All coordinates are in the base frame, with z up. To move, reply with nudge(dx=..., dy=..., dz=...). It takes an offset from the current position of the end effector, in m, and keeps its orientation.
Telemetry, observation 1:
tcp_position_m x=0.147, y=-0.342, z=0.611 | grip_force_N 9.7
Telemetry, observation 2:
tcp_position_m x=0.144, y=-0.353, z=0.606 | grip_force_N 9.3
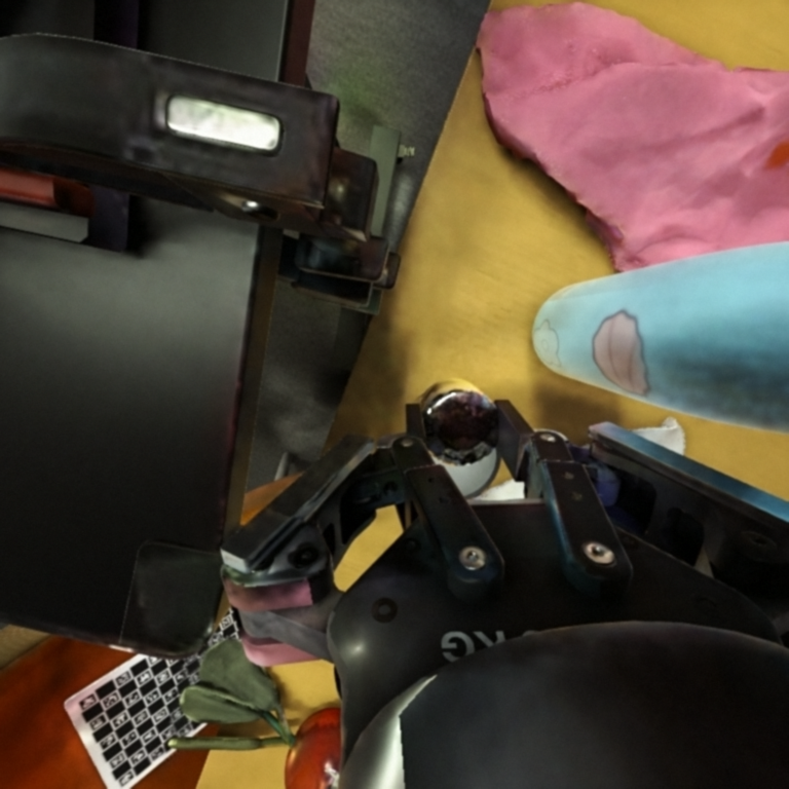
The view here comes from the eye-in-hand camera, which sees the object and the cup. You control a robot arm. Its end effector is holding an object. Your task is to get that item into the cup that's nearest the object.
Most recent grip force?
9.3 N

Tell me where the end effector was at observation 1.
x=0.147, y=-0.342, z=0.611

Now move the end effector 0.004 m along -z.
nudge(dx=0.000, dy=0.000, dz=-0.004)
